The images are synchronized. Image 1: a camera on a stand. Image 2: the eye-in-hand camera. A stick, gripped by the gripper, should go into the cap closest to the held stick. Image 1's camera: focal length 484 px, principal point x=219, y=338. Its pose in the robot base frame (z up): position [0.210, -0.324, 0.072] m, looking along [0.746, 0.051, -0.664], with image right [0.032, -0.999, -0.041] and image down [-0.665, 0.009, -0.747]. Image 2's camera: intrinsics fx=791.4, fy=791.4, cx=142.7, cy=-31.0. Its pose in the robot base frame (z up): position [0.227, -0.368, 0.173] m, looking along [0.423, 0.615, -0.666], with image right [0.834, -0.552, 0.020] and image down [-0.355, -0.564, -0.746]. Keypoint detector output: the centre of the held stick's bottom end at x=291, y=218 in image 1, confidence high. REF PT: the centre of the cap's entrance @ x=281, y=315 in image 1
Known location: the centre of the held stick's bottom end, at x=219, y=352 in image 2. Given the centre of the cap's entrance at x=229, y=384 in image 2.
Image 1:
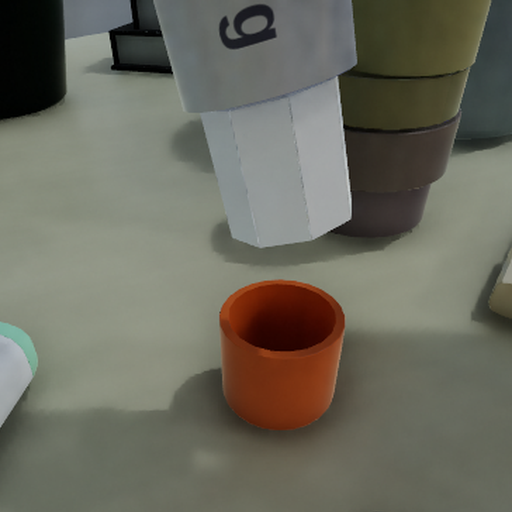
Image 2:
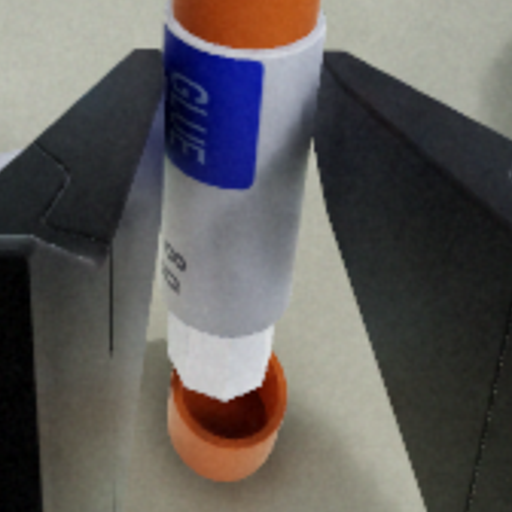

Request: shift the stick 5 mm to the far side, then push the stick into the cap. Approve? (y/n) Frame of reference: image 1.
No. Swing the stick's top 13.2° right and 6.0° to the near side, pivoting on its bottom. Then make that move, and guide it straight in.
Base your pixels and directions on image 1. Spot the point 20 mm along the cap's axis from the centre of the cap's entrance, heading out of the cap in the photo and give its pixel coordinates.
x=287, y=206
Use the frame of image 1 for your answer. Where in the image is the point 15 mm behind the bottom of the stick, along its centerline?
x=270, y=100
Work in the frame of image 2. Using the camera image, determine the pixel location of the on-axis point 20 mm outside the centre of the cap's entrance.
x=240, y=337
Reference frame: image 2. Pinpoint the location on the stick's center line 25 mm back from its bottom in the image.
x=227, y=241
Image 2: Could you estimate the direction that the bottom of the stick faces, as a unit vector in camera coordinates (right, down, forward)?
[0.00, 0.89, 0.46]
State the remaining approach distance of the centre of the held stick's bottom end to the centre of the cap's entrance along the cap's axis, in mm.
21 mm
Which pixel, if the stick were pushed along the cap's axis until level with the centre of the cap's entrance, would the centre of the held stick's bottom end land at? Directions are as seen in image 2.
x=209, y=400
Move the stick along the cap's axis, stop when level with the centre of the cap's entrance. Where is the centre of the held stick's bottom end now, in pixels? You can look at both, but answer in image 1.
x=284, y=333
